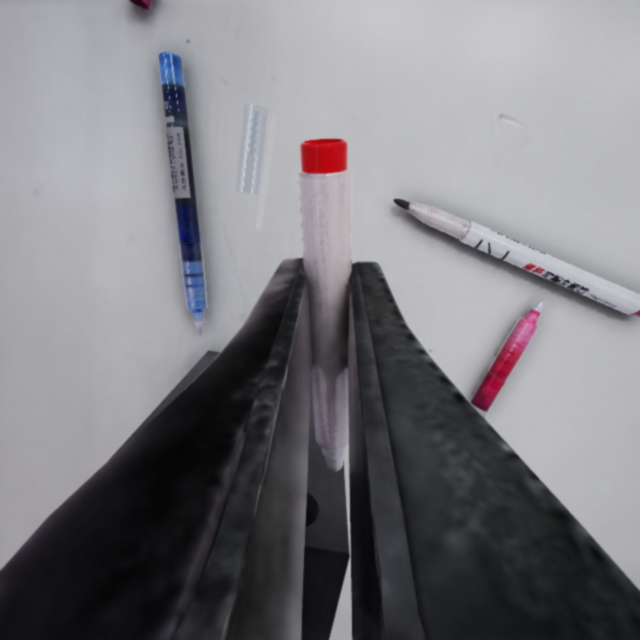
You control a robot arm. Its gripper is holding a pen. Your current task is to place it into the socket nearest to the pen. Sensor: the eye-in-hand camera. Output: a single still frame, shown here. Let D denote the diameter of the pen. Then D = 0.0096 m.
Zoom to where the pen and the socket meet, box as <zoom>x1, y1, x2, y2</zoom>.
<zoom>200, 340, 430, 570</zoom>
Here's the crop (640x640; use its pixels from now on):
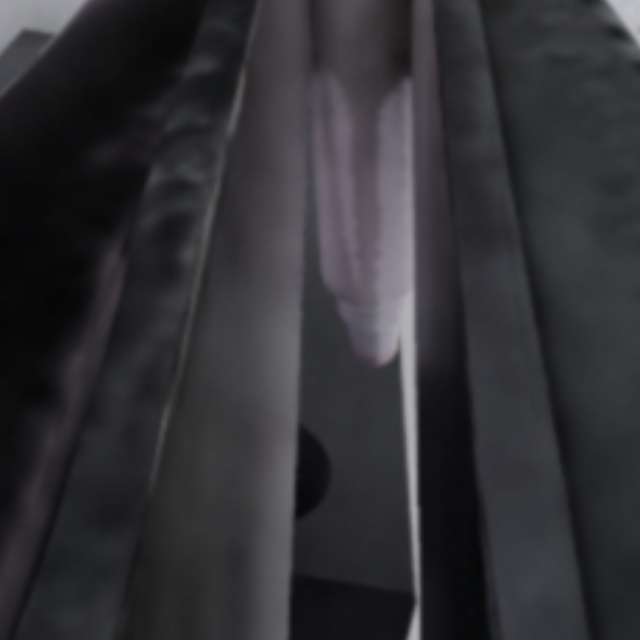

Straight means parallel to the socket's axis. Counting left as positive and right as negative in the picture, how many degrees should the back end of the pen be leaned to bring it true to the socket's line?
-10°

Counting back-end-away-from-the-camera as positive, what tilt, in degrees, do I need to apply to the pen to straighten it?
18 degrees

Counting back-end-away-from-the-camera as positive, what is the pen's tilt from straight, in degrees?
-18 degrees

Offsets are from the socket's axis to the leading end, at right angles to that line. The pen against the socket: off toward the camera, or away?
away

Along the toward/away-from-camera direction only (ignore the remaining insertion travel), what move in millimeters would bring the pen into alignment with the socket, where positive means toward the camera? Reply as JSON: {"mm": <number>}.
{"mm": 5.6}
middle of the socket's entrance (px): (255, 463)
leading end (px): (373, 353)
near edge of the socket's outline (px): (239, 523)
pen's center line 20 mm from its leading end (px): (369, 211)
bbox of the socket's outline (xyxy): [178, 408, 331, 525]
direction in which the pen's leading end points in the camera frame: [0.04, 0.85, 0.52]

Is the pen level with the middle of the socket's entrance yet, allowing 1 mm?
no
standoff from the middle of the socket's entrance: 11.4 mm
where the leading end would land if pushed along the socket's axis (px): (353, 445)
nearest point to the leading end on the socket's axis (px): (273, 367)
